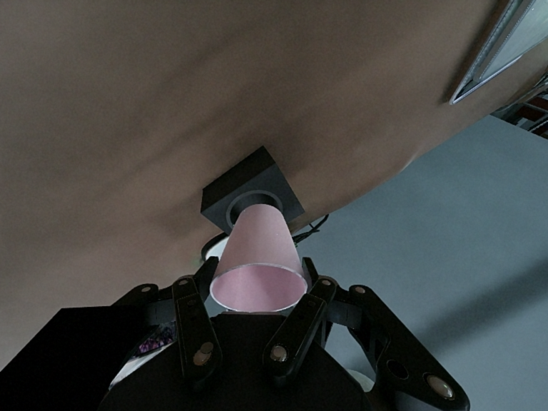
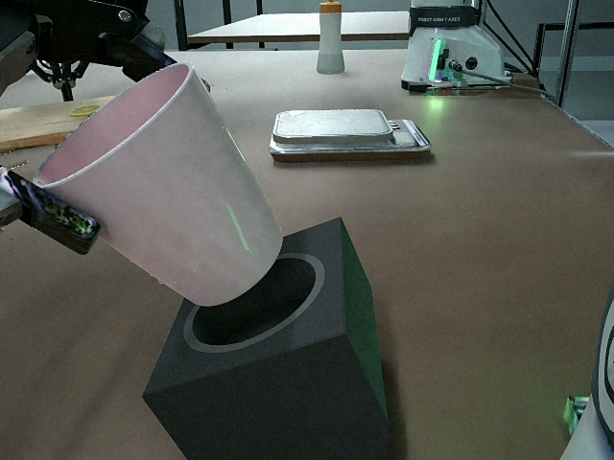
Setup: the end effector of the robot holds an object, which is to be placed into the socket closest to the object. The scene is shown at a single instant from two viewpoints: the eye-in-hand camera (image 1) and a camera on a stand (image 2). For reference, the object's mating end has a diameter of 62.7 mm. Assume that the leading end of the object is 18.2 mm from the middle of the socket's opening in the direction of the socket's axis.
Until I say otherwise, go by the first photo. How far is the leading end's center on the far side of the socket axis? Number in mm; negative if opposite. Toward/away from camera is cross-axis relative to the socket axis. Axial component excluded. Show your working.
The first photo: leading end at [261, 221], socket at [255, 214]
The second photo: leading end at [236, 262], socket at [253, 298]
Let g be the gap along the axis, d the offset away from the first photo's camera, and s the offset to the right in the first photo
s ≈ 4.4 mm
In the first photo it looks 9.5 mm out along the axis: 0.65 g + 0.76 d - 0.01 s = 9.5
In the second photo it looks 18.6 mm out along the axis: 0.89 g - 0.31 d + 0.34 s = 18.6
Solving: g = 18.2 mm, d = -3.0 mm
=> -3.0
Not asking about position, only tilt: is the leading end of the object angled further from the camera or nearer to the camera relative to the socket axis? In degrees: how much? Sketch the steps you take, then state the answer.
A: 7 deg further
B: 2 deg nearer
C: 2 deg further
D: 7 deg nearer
If it were straight, the object would be seen about 43° from end-on
It's seen about 41° from end-on
Its rear end leans 43 - 41 = 2° nearer to the camera, so its leading end points further from the camera
=> C
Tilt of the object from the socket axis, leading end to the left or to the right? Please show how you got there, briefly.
Leading end at [261, 221]
50 mm back along its center line: [260, 256]
If it were straight, that would be at [272, 255]
The difference has a component of 11.4 px to the left
At about 1.05 px/mm, that's 11.4 / 1.05 = 10.9 mm
Its rear end leans asin(10.9 / 50) = 13° that way, so its leading end points to the right
=> Right
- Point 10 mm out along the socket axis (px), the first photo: [257, 219]
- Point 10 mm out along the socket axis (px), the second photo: [244, 281]
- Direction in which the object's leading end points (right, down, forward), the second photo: [0.50, 0.68, 0.53]
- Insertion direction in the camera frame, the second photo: [0.39, 0.83, 0.40]
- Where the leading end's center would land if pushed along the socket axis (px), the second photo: [252, 292]
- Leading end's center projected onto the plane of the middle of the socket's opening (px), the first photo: [258, 212]
